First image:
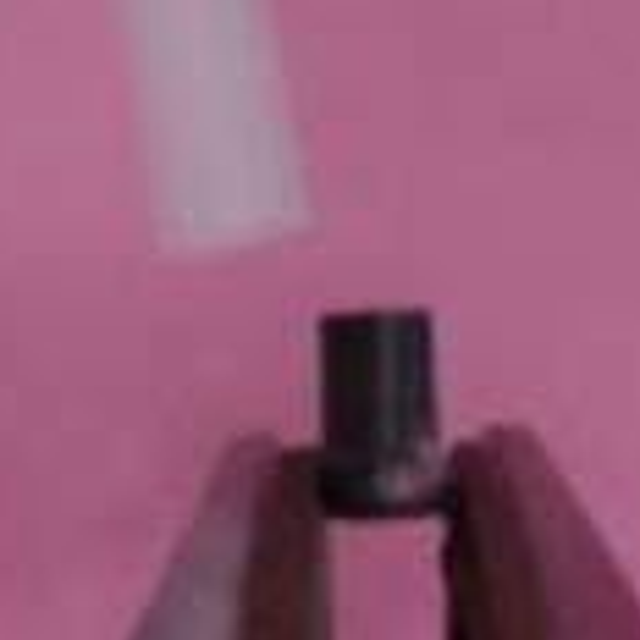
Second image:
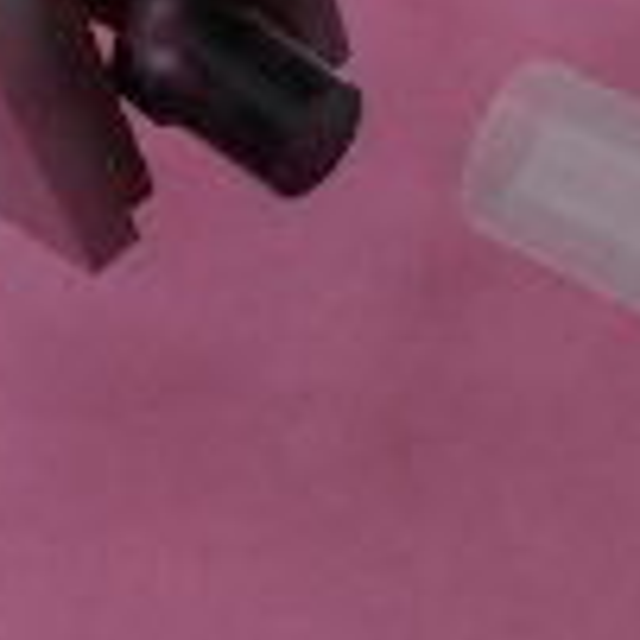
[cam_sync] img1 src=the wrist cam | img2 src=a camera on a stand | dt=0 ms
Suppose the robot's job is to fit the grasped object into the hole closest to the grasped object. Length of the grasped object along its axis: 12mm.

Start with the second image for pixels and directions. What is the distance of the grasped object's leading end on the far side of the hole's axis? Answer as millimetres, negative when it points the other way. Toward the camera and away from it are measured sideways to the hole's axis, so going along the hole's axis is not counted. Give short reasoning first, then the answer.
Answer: The second image: leading end at (318, 142), hole at (506, 140)
The first image: leading end at (374, 314), hole at (237, 236)
Let g be the gap along the axis, d the offset away from the second image's camera, and s the offset downward in the second image
s ≈ 4.4 mm
In the second image it looks 8.6 mm out along the axis: 0.95 g - 0.31 d + 0.01 s = 8.6
In the first image it looks 7.0 mm across the axis (right is positive): -0.47 d + 0.88 s = 7.0
Solving: g = 6.8 mm, d = -6.7 mm
Answer: -6.7
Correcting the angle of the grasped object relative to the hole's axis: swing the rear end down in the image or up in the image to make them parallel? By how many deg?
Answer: 8 deg down
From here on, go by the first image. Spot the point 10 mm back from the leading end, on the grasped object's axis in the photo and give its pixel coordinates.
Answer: (382, 481)
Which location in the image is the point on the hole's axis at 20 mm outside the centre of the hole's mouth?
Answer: (302, 546)
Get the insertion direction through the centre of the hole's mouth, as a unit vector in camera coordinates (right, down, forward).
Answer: [-0.20, -0.97, -0.16]
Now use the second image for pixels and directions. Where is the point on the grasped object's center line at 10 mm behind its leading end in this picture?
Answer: (181, 45)
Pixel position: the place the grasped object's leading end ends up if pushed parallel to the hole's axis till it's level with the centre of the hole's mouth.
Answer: (431, 199)
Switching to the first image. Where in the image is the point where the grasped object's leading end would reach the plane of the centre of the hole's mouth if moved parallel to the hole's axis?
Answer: (351, 204)
